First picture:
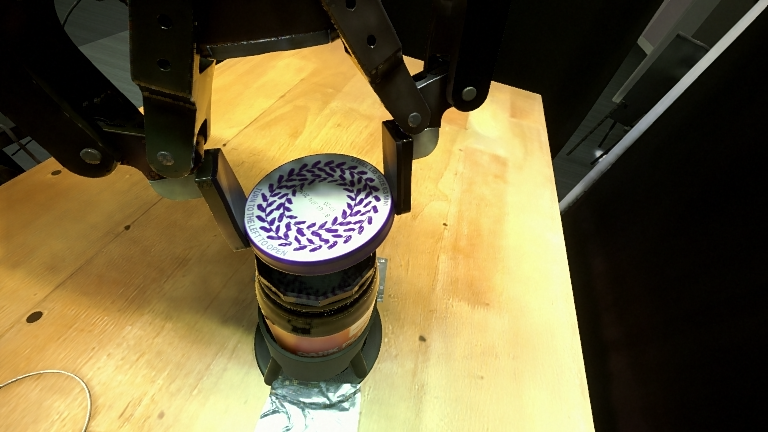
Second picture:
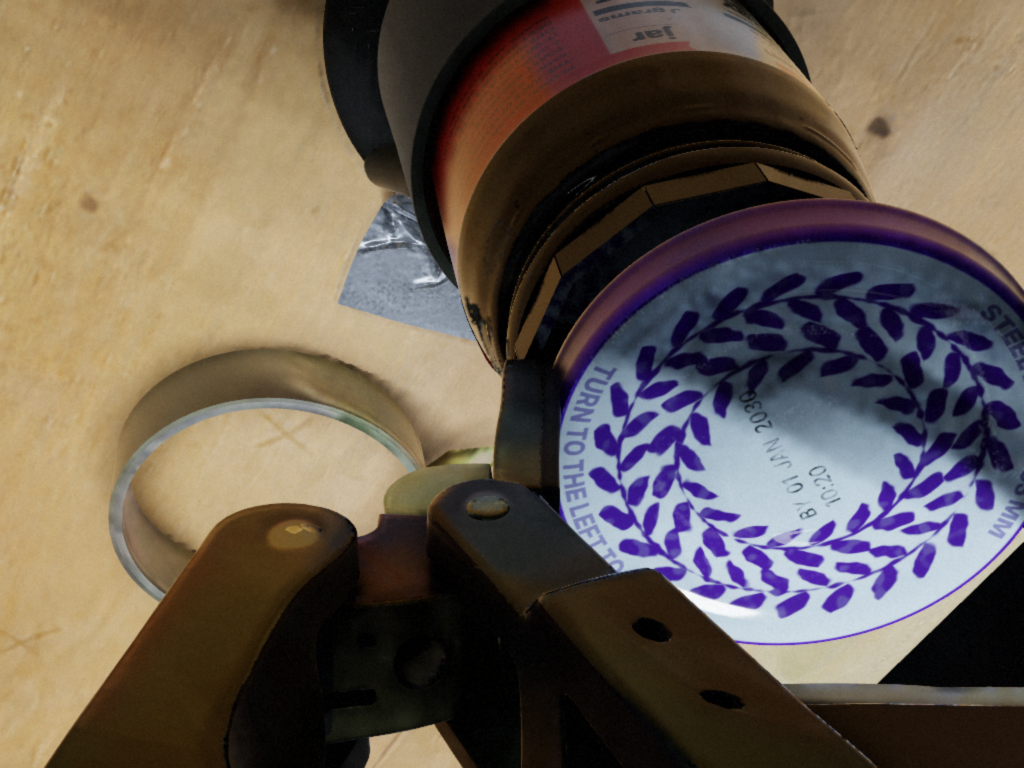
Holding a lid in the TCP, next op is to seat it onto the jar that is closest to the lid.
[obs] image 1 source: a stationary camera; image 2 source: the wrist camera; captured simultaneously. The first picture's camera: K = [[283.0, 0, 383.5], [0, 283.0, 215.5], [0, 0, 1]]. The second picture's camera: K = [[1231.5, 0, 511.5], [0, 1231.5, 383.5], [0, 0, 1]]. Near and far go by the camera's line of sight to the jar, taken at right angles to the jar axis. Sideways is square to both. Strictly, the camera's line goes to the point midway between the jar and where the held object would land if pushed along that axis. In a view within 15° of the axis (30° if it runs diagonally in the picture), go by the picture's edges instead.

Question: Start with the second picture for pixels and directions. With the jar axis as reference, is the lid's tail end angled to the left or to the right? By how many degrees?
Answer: Left, 7°
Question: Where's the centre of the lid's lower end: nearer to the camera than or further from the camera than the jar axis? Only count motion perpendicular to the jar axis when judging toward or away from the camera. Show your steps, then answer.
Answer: The second picture: leading end at (791, 428), jar at (722, 368)
The first picture: leading end at (322, 210), jar at (318, 243)
Let g be the gap along the axis, d the offset away from the second picture's camera, and s the offset to the right in the second picture
s ≈ 4.6 mm
In the second picture it looks 11.1 mm out along the axis: 0.63 g + 0.77 d - 0.02 s = 11.1
In the first picture it looks 14.8 mm out along the axis: 0.55 g - 0.71 d + 0.44 s = 14.8
Solving: g = 20.4 mm, d = -2.2 mm
Final answer: Nearer
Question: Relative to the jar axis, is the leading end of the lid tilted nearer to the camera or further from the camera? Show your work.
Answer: If it were straight, the lid would be seen about 43° from end-on
It's seen about 37° from end-on
Its tail end leans 43 - 37 = 6° nearer to the camera, so its leading end points further from the camera
Final answer: Further
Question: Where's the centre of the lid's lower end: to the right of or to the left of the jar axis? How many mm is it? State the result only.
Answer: Right, 4.6 mm
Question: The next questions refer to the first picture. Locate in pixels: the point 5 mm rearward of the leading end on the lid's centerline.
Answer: (320, 203)
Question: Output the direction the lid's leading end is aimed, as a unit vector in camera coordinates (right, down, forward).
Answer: [0.02, 0.64, 0.77]
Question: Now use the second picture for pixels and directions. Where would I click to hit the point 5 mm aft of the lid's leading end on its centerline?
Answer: (798, 450)
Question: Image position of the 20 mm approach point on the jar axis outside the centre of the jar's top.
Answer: (765, 452)
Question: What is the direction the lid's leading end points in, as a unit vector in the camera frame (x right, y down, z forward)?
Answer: [0.01, -0.54, 0.84]
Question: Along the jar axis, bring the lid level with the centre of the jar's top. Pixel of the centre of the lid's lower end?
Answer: (745, 343)
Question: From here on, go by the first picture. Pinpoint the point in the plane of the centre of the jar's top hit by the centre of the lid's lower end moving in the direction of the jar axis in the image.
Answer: (323, 236)
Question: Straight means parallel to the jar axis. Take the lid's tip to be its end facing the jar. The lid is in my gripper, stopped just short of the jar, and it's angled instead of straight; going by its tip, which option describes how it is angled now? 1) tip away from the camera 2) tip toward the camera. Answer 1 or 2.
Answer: 2
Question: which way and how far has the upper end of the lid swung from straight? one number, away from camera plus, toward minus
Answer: +2°
